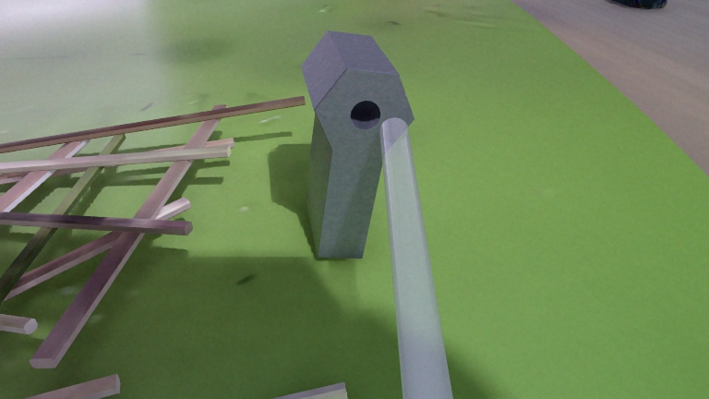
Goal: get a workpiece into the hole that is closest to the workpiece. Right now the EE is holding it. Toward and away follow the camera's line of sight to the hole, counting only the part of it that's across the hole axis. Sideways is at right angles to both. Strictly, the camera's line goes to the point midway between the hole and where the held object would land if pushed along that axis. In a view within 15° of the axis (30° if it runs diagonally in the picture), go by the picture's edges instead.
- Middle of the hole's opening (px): (365, 115)
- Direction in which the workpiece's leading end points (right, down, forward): [-0.01, -0.58, 0.81]
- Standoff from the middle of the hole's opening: 4 mm
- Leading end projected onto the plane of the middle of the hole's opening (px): (390, 124)
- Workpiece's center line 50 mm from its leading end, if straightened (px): (453, 235)
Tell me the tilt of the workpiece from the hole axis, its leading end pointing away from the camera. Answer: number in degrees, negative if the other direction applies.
-1.1
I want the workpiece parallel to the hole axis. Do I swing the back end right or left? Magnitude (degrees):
Right, 10.6 deg
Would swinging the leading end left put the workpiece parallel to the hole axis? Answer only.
Yes
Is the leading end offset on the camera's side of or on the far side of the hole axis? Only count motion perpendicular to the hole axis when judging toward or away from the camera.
Far side
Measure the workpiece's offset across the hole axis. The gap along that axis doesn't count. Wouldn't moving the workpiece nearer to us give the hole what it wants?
Yes
